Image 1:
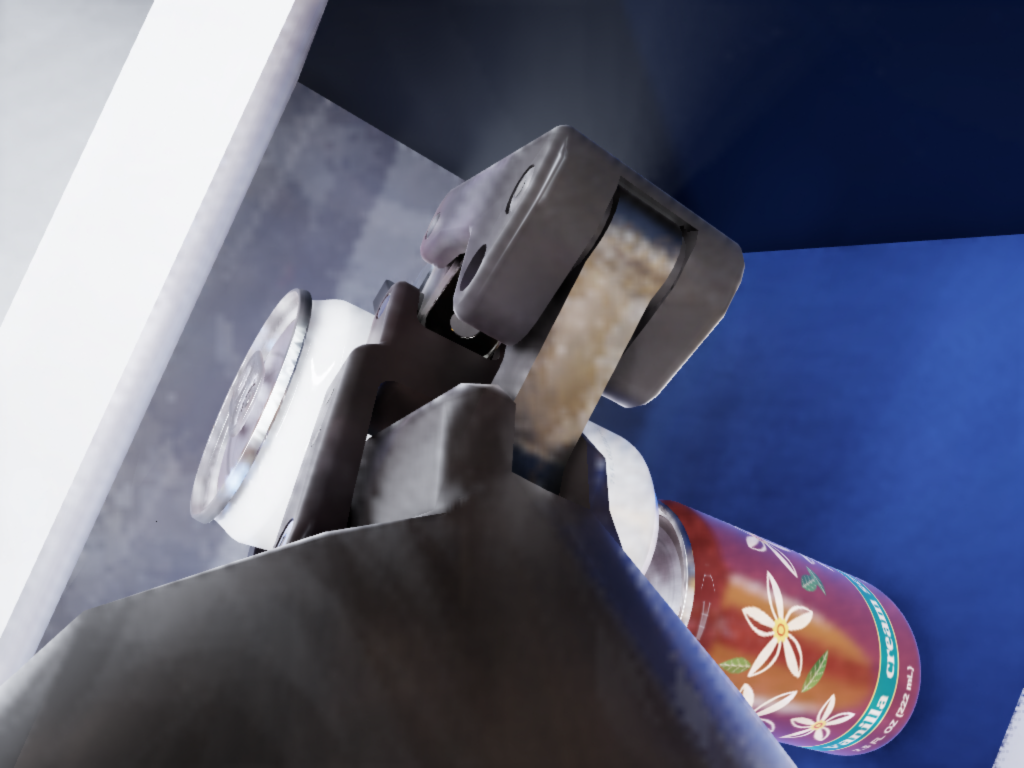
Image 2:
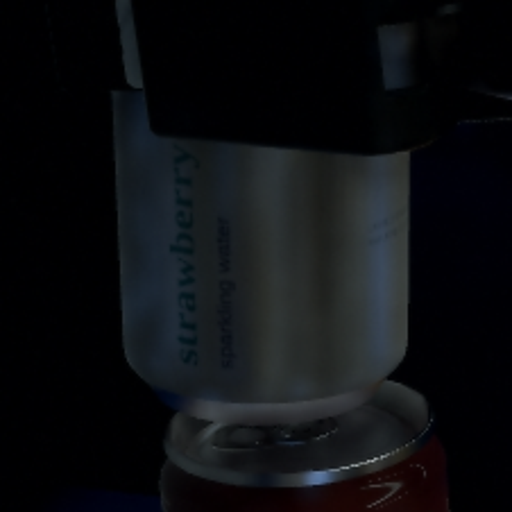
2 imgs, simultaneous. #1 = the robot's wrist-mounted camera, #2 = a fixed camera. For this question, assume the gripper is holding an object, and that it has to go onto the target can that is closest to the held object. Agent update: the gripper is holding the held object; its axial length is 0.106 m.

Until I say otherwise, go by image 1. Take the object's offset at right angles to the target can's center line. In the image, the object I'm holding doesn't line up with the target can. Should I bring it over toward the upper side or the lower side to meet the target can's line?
lower
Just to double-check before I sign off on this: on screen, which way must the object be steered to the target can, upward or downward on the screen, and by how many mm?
Downward, 13 mm
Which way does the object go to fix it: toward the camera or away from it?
Toward the camera, 10 mm.
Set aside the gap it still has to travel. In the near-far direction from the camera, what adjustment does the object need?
Move it nearer the camera.
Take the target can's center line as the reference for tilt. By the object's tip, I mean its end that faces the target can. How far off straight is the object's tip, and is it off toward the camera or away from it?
3.6°, away from the camera
